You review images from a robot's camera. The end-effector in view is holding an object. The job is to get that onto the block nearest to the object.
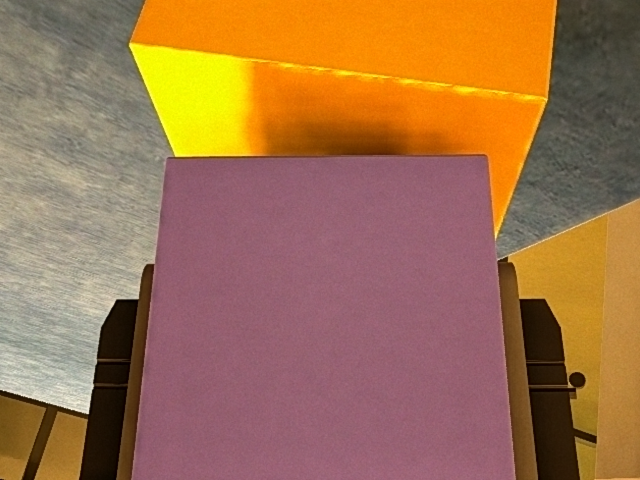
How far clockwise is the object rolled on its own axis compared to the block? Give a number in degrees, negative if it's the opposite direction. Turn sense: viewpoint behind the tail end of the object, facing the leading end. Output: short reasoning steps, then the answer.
Across its leading end, its midline runs from (195, 222) to (466, 221)
Matched to the block, that would run from (195, 223) to (466, 220)
So it's rolled about 1° clockwise
Answer: 1
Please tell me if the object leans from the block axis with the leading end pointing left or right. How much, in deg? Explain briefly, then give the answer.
Leading end at (329, 222)
30 mm back along its center line: (328, 384)
If it were straight, that would be at (295, 380)
The difference has a component of 33.1 px right
At about 5.96 px/mm, that's 33.1 / 5.96 = 5.6 mm
Its tail end leans asin(5.6 / 30) = 11° that way, so its leading end points left
Answer: 11° left
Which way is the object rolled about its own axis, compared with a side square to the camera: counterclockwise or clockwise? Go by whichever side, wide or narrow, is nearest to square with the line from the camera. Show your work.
Across its leading end, its midline runs from (195, 222) to (466, 221)
Square to the camera, that would run from (194, 221) to (465, 223)
So it's rolled about 2° counterclockwise
Answer: Counterclockwise
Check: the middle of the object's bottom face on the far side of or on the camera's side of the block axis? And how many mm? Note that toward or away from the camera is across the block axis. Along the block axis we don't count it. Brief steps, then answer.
Leading end at (329, 222), block at (336, 178)
Gap along the axis ≈ 14.5 mm
Pushed straight on, it lands at (344, 155)
Its miss has a component of 23.9 px towards the camera
Scale that way ≈ 2.54 px/mm
Offset = 23.9 / 2.54 = 9.4 mm
Answer: 9.4 mm to the camera's side
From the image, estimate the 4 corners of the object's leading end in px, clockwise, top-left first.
(165, 155), (488, 152), (450, 271), (217, 271)
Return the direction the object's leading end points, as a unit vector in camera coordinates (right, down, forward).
[0.01, -0.92, 0.40]
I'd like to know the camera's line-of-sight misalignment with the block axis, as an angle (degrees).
61
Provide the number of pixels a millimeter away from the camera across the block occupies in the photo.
2.4
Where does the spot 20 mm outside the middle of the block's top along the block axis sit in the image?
(317, 267)
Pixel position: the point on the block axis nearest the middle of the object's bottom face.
(322, 242)
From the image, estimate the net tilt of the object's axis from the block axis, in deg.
11
